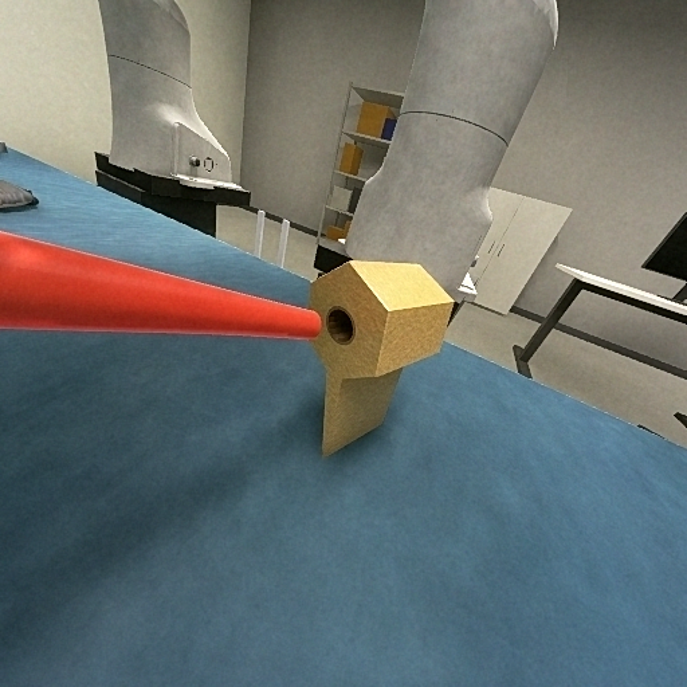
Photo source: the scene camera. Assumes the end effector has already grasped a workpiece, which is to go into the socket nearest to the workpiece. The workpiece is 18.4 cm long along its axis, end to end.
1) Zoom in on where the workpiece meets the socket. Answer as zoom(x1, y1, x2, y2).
zoom(130, 150, 380, 400)
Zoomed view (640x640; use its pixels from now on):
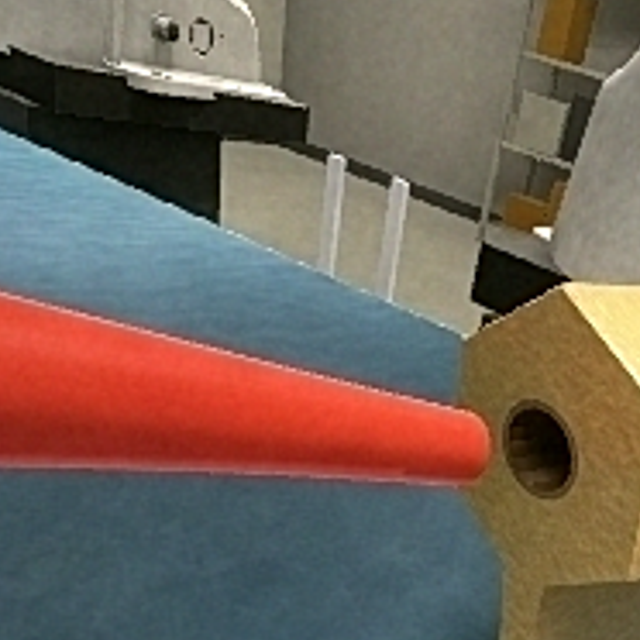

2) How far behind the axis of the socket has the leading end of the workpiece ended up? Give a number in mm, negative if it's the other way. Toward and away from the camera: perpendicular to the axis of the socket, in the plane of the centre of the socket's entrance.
-1

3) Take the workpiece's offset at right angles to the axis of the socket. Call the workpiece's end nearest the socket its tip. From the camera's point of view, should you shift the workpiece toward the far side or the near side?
The far side

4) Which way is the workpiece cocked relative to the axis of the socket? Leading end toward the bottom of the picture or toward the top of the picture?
down

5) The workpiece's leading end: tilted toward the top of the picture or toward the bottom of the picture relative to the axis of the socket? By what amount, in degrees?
down, 12 degrees

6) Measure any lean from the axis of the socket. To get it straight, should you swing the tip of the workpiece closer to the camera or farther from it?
closer

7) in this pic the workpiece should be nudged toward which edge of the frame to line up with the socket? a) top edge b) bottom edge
b

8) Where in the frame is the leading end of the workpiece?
(463, 449)

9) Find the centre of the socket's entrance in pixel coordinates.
(538, 450)

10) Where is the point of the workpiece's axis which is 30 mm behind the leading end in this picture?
(173, 404)

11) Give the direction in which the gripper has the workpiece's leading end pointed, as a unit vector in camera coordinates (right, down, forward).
[0.62, 0.06, 0.78]

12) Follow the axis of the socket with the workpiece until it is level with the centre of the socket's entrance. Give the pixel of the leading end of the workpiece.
(541, 437)

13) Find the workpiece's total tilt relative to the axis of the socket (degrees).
16 degrees
